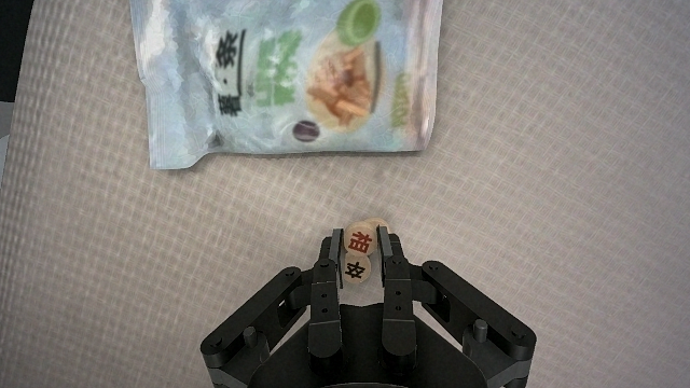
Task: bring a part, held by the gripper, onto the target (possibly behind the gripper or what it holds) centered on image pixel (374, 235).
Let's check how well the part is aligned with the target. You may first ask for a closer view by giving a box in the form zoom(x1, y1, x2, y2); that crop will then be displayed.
zoom(300, 170, 410, 280)
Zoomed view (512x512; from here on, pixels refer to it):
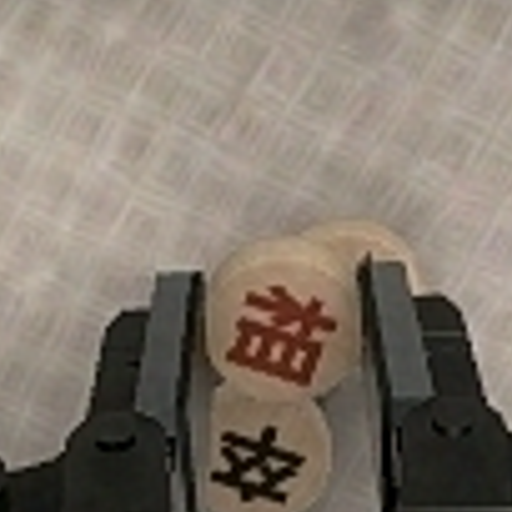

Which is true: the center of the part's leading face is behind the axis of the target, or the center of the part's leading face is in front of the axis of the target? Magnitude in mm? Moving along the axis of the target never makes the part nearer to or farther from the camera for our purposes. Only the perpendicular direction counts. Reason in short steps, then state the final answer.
Leading end at [282, 304], target at [350, 304]
Gap along the axis ≈ 10.0 mm
Pushed straight on, it lands at [281, 283]
Its miss has a component of 29.1 px toward the viewer
Scale that way ≈ 5.98 px/mm
Offset = 29.1 / 5.98 = 4.9 mm
Answer: In front, 4.9 mm

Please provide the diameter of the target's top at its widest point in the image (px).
145 px

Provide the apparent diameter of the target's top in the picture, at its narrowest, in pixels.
136 px

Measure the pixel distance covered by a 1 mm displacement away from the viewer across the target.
6.0

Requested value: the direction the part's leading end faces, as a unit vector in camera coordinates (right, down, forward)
[0.05, -0.25, 0.97]

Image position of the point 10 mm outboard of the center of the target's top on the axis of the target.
[354, 326]

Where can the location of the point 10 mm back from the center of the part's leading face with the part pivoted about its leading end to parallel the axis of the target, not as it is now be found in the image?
[284, 327]

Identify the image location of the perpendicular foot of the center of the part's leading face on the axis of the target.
[354, 326]
